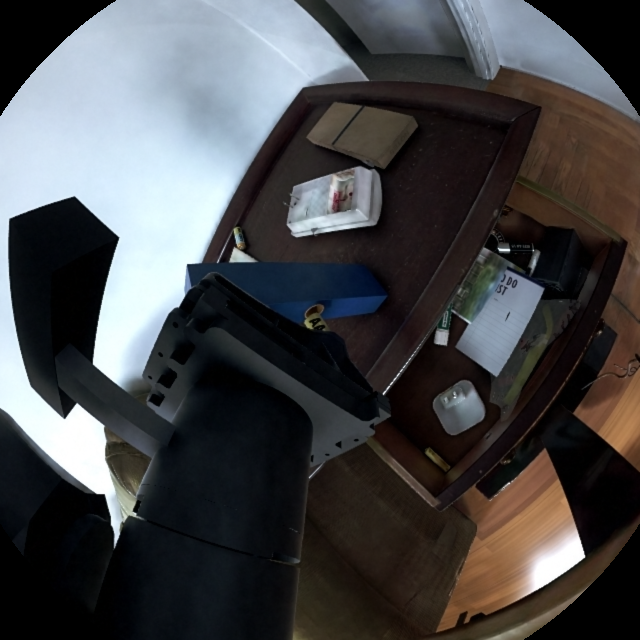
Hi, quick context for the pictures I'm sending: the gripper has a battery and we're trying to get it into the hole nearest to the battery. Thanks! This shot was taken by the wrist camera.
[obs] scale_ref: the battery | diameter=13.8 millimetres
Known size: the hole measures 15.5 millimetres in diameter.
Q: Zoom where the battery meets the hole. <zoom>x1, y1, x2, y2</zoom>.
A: <zoom>240, 250, 340, 350</zoom>
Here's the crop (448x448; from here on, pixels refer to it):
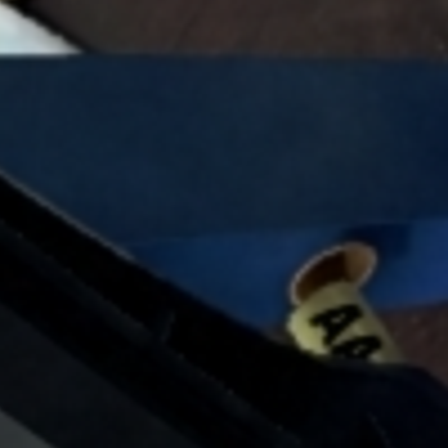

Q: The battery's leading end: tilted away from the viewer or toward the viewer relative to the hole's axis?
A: toward

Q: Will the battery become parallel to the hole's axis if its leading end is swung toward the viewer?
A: no

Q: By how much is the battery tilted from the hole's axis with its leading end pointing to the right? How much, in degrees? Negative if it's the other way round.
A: -3

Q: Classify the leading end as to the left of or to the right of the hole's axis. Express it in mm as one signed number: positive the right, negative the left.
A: -5

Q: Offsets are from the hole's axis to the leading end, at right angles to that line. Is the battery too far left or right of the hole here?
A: left

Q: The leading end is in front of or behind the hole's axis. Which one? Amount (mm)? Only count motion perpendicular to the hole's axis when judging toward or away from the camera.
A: in front, 4 mm
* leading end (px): [320, 304]
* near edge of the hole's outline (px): [322, 257]
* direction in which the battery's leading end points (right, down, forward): [-0.52, -0.78, 0.33]
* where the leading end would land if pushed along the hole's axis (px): [306, 279]
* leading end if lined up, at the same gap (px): [347, 300]
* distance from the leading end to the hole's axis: 6 mm
